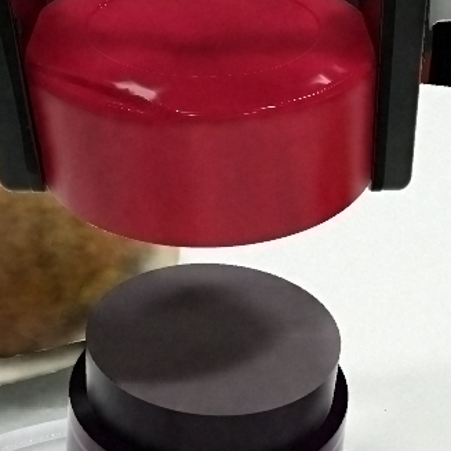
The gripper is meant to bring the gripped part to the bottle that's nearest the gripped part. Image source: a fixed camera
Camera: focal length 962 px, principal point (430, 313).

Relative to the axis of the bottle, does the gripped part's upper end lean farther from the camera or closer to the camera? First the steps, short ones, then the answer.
If it were straight, the gripped part would be seen about 63° from end-on
It's seen about 60° from end-on
Its upper end leans 63 - 60 = 3° closer to the camera, so its leading end points farther from the camera
Answer: Closer
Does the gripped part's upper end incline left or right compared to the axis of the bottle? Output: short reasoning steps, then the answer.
Leading end at (214, 156)
20 mm back along its center line: (205, 32)
If it were straight, that would be at (222, 30)
The difference has a component of 16.1 px left
At about 7.26 px/mm, that's 16.1 / 7.26 = 2.2 mm
Its upper end leans asin(2.2 / 20) = 6° that way, so its leading end points right
Answer: Left
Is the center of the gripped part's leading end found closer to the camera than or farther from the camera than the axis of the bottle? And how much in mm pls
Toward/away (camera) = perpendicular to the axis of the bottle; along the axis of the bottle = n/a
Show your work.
Leading end at (214, 156), bottle at (217, 331)
Gap along the axis ≈ 30.3 mm
Pushed straight on, it lands at (204, 314)
Its miss has a component of 16.0 px farther from the camera
Scale that way ≈ 3.5 px/mm
Offset = 16.0 / 3.5 = 4.6 mm
Answer: Farther, 4.6 mm
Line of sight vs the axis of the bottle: 53°
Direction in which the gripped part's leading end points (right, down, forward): [-0.08, 0.77, 0.63]
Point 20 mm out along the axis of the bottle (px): (224, 230)
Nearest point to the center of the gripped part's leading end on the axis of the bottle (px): (228, 171)
